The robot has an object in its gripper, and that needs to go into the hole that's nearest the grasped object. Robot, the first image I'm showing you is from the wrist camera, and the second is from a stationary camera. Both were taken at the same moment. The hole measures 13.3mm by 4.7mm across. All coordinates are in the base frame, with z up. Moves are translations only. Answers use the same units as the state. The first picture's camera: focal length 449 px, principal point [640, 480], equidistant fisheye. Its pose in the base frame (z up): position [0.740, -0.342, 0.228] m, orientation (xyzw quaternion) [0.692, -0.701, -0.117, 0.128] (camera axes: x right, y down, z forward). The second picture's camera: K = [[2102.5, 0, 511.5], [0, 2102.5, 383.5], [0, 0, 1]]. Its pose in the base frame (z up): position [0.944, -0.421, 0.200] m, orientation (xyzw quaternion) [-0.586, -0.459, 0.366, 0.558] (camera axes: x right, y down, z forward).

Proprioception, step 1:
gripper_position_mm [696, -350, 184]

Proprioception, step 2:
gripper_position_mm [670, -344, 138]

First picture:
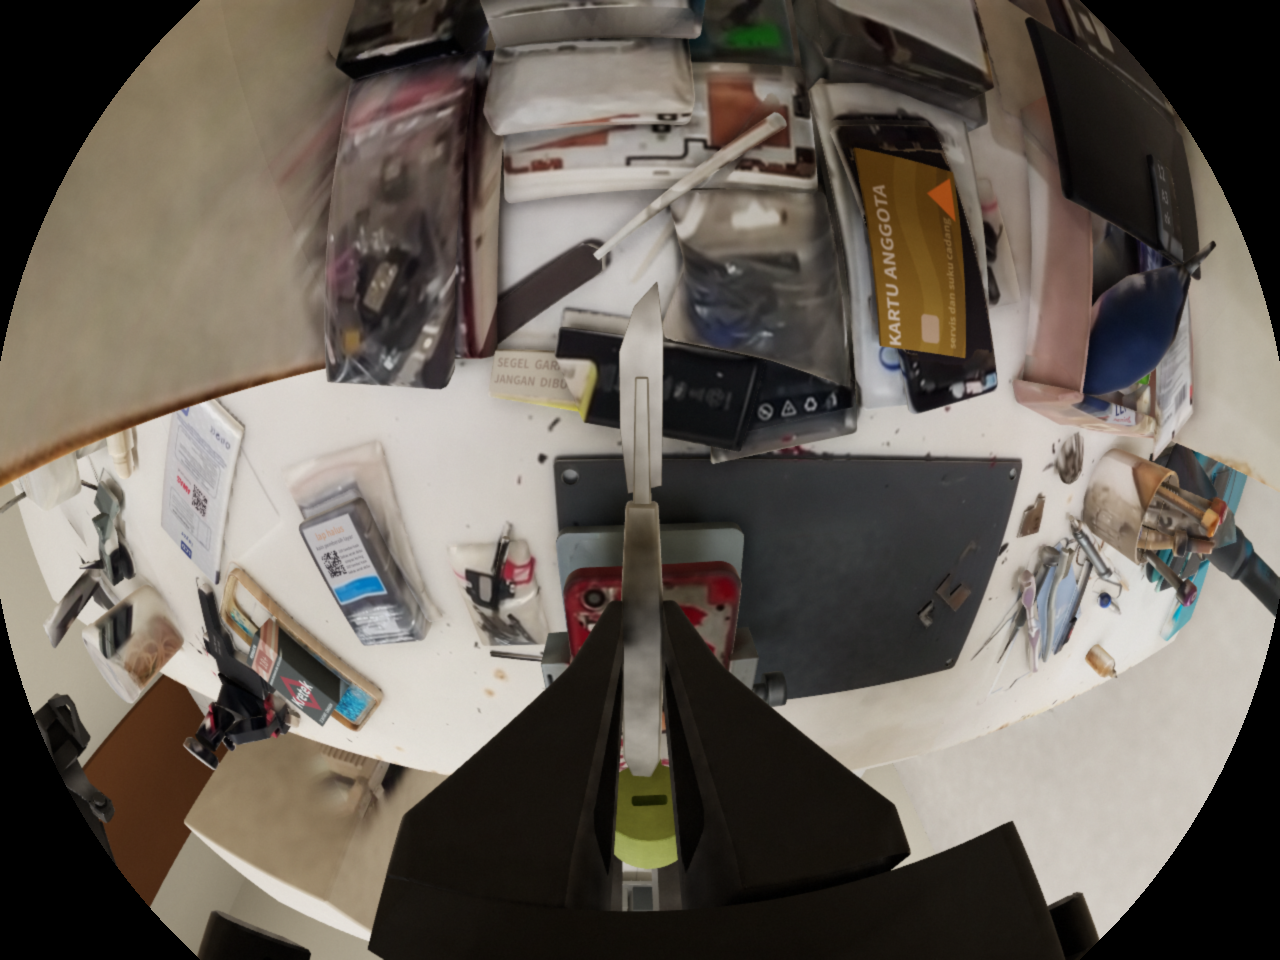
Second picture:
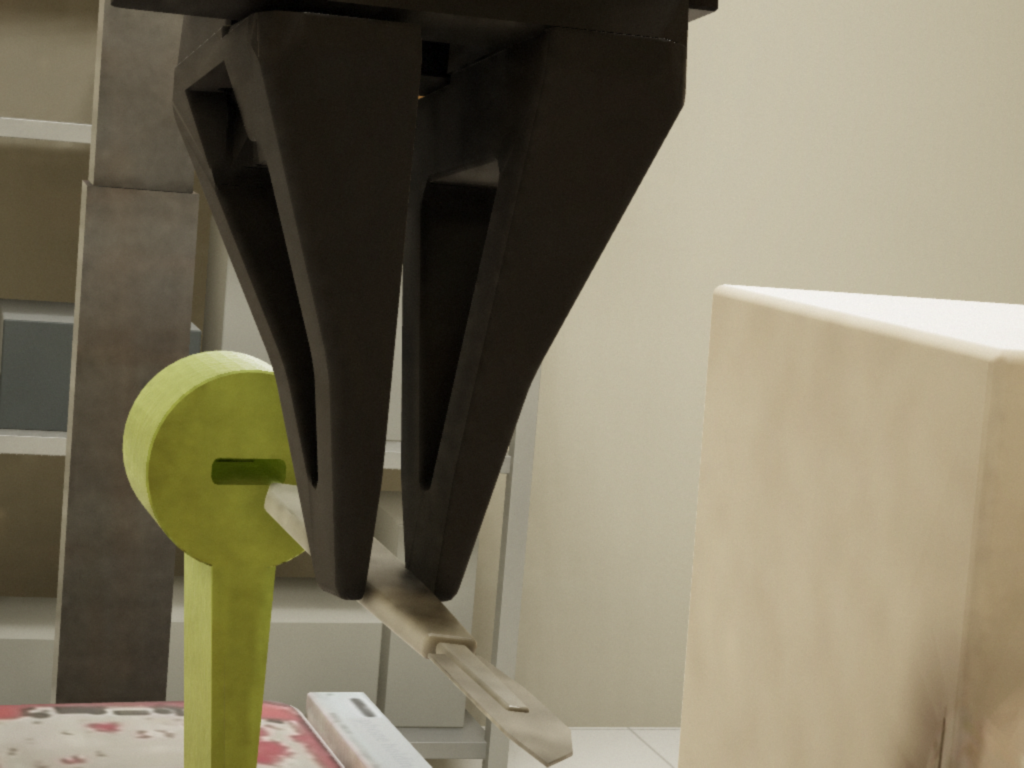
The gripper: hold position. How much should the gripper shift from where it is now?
[0, 0, 0]
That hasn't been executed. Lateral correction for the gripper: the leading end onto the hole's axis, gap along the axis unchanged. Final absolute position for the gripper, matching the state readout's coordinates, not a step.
[670, -347, 138]
